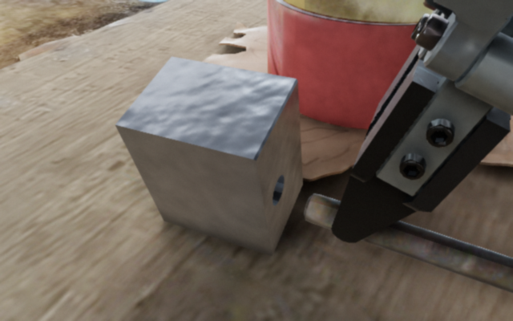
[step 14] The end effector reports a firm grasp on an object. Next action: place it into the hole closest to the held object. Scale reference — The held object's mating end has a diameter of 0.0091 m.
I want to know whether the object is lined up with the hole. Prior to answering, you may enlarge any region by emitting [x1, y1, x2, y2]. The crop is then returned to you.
[250, 160, 350, 260]
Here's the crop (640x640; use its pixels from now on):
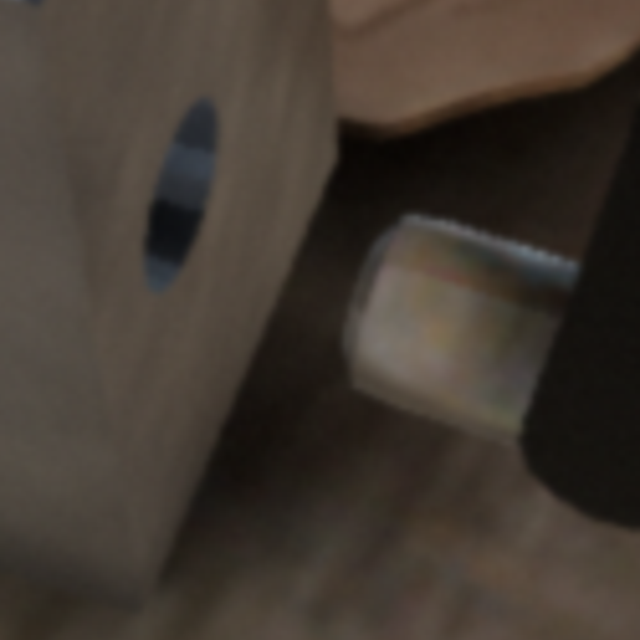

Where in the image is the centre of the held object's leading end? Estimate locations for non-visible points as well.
(362, 293)

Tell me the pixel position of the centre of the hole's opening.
(182, 195)

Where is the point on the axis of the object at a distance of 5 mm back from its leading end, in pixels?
(460, 326)

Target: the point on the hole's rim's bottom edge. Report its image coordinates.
(155, 294)

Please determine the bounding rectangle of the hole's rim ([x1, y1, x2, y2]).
[144, 97, 217, 293]

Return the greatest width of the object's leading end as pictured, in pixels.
179 px

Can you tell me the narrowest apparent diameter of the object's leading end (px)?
25 px

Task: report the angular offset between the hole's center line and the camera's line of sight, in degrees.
75 degrees

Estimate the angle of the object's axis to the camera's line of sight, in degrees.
82 degrees

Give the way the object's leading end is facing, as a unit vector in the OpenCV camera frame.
[-0.91, -0.29, 0.28]

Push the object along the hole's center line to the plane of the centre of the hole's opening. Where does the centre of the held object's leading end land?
(184, 244)

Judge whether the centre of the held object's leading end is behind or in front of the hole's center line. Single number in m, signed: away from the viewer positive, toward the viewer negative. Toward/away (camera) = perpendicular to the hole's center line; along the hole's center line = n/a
+0.0028

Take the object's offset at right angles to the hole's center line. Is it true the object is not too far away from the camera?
No

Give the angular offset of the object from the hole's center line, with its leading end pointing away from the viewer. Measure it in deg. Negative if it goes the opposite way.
-3

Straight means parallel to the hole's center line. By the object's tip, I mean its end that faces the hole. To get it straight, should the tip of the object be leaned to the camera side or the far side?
Lean it 3° to the far side.

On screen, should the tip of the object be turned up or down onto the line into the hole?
down

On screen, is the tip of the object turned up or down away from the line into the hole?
up
